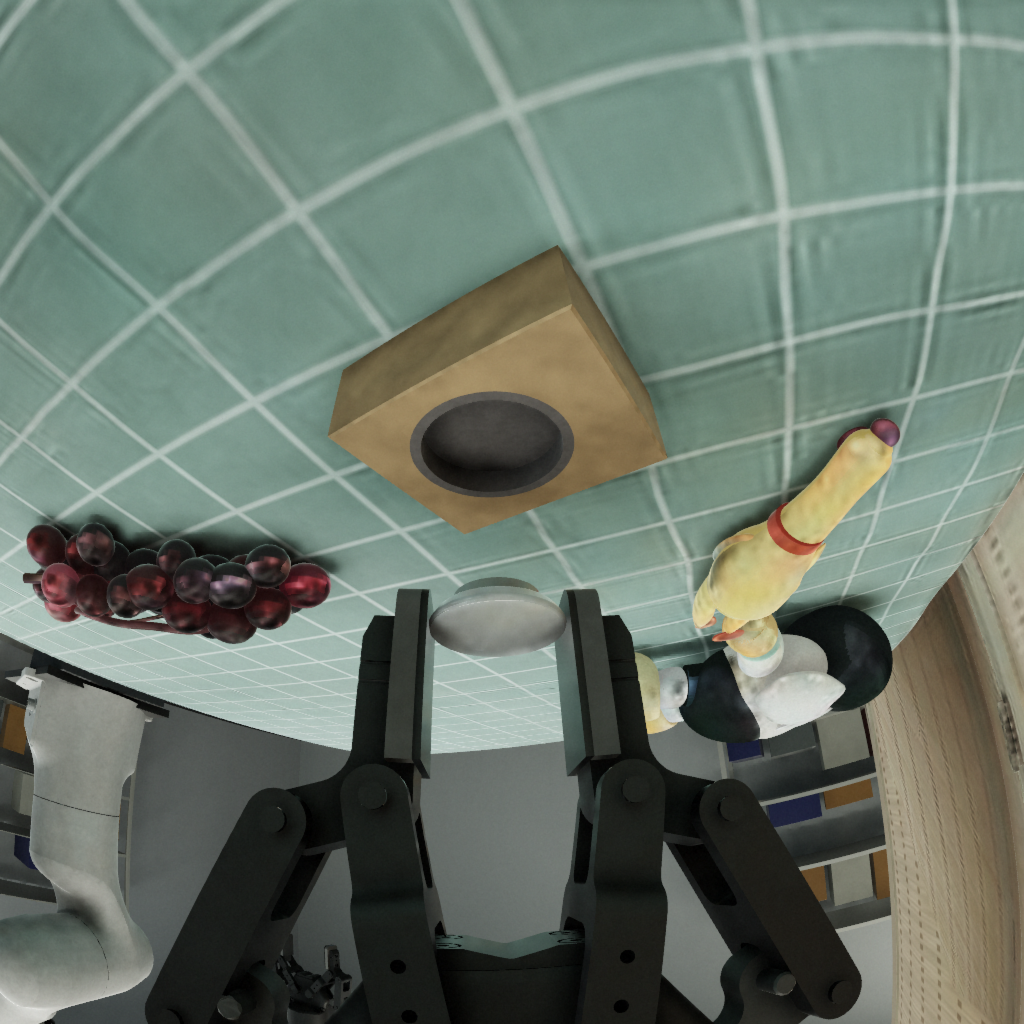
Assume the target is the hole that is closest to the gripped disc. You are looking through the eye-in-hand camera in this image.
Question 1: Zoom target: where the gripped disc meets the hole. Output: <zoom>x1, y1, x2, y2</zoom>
<zoom>300, 330, 680, 710</zoom>
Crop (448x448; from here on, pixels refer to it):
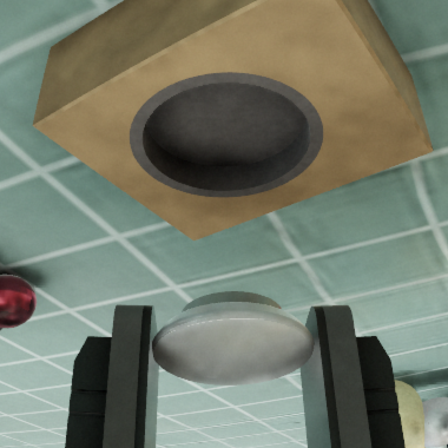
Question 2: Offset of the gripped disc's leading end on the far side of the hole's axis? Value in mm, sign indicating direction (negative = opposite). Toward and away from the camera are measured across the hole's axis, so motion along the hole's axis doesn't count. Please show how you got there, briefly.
Leading end at (231, 317), hole at (226, 142)
Gap along the axis ≈ 29.9 mm
Pushed straight in, it lands at (227, 186)
Its miss has a component of 44.5 px to the far side
Scale that way ≈ 3.02 px/mm
Offset = 44.5 / 3.02 = 14.7 mm
Answer: 14.7
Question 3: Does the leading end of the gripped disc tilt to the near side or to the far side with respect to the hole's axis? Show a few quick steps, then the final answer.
If it were straight, the gripped disc would be seen about 66° from end-on
It's seen about 62° from end-on
Its rear end leans 66 - 62 = 4° to the near side, so its leading end points to the far side
Answer: far side
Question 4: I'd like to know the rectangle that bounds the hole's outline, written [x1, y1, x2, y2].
[143, 82, 310, 190]
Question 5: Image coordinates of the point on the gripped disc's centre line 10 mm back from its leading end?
(233, 366)
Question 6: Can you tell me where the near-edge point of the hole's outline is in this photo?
(224, 82)
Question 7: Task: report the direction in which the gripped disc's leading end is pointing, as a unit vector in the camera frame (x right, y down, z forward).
[-0.04, -0.79, 0.61]
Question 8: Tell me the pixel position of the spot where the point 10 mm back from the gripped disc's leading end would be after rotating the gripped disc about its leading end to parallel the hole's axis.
(233, 367)
